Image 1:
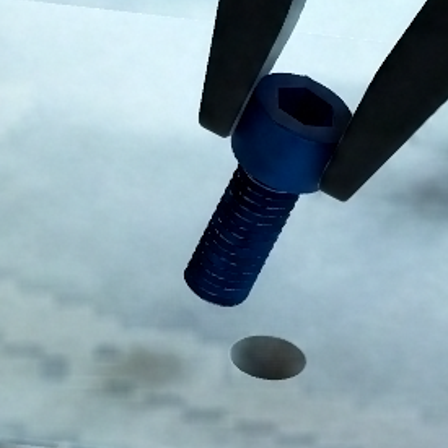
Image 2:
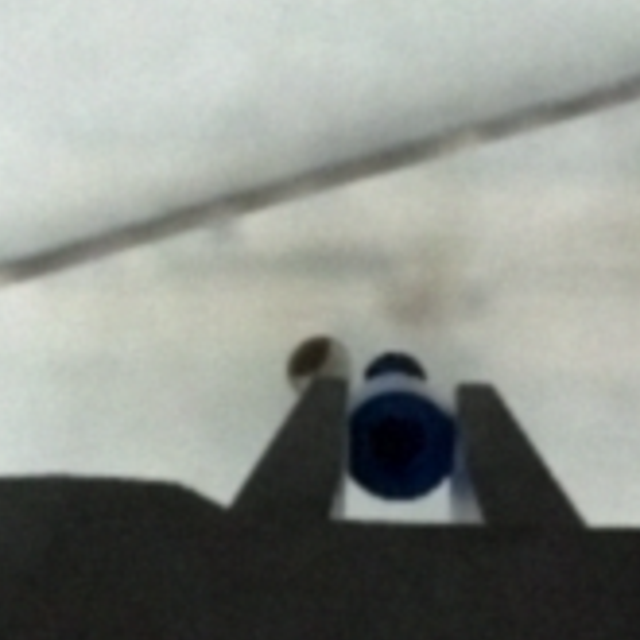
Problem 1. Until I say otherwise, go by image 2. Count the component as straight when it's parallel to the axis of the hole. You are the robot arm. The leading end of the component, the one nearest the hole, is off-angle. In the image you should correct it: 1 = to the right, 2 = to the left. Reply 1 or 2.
2
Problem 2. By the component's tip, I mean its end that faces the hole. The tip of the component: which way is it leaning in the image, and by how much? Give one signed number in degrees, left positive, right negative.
-16°
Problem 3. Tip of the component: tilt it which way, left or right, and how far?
16° to the left
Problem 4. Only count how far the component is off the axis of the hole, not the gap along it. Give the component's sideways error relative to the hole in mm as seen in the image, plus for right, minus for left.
+7.7 mm
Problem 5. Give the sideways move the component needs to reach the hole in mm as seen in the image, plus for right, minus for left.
-7.7 mm
